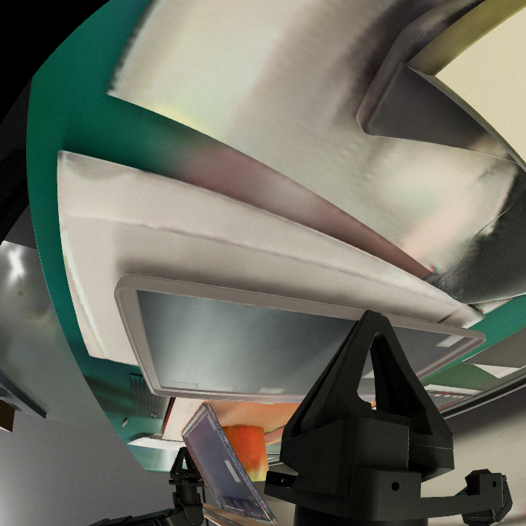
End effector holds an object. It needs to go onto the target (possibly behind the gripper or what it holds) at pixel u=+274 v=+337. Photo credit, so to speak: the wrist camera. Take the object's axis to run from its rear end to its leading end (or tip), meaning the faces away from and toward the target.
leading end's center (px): (306, 364)
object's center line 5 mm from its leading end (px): (306, 370)
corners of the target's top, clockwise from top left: (53, 150), (488, 315), (352, 391), (89, 356)
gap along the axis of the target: 16 mm
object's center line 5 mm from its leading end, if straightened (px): (306, 370)
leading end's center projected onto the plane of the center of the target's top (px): (304, 346)
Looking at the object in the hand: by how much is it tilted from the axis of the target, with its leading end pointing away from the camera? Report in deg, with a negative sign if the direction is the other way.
-0.7
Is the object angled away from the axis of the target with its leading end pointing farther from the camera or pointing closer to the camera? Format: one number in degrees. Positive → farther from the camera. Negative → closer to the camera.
-0.7
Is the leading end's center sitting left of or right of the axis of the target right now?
right
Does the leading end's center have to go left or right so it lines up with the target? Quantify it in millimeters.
22 mm left
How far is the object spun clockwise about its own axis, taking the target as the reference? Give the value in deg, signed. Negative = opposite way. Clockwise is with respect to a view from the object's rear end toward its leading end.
-8.5
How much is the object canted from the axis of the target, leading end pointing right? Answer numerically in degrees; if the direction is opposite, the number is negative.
0.1
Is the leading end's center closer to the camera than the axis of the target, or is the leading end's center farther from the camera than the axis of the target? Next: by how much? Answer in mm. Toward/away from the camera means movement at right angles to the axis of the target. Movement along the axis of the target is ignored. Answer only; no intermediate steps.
19 mm farther
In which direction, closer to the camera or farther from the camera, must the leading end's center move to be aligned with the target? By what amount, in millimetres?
19 mm closer
